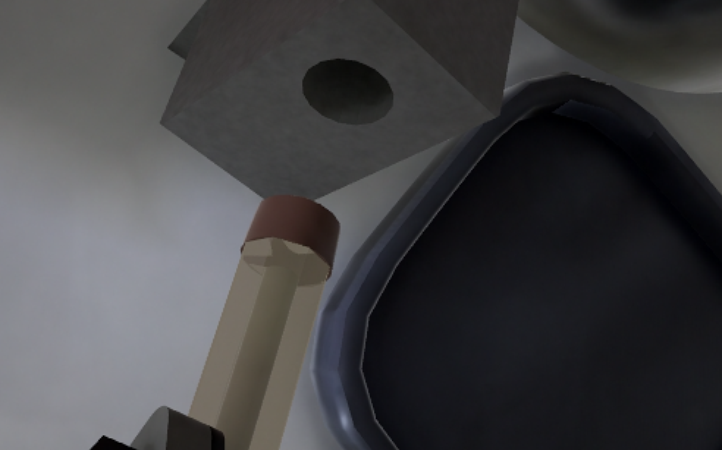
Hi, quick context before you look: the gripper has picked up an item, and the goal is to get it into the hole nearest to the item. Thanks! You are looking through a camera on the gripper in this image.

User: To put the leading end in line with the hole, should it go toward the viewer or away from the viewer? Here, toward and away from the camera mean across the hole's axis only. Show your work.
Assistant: Leading end at (302, 208), hole at (347, 93)
Gap along the axis ≈ 25.0 mm
Pushed straight in, it lands at (340, 78)
Its miss has a component of 12.1 px toward the viewer
Scale that way ≈ 4.45 px/mm
Offset = 12.1 / 4.45 = 2.7 mm
=> away
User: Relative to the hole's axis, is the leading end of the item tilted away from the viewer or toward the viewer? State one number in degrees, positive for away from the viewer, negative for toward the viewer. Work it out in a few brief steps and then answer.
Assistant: Leading end at (302, 208)
30 mm back along its center line: (242, 405)
If it were straight, that would be at (245, 402)
The difference has a component of 3.1 px away from the viewer
At about 2.9 px/mm, that's 3.1 / 2.9 = 1.1 mm
Its back end leans asin(1.1 / 30) = 2° that way, so its leading end points toward the viewer
=> -2
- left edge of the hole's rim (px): (302, 80)
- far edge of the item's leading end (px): (297, 227)
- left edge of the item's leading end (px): (266, 197)
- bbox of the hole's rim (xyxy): [302, 59, 393, 124]
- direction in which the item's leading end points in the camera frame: [0.26, -0.85, 0.46]
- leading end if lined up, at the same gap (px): (310, 222)
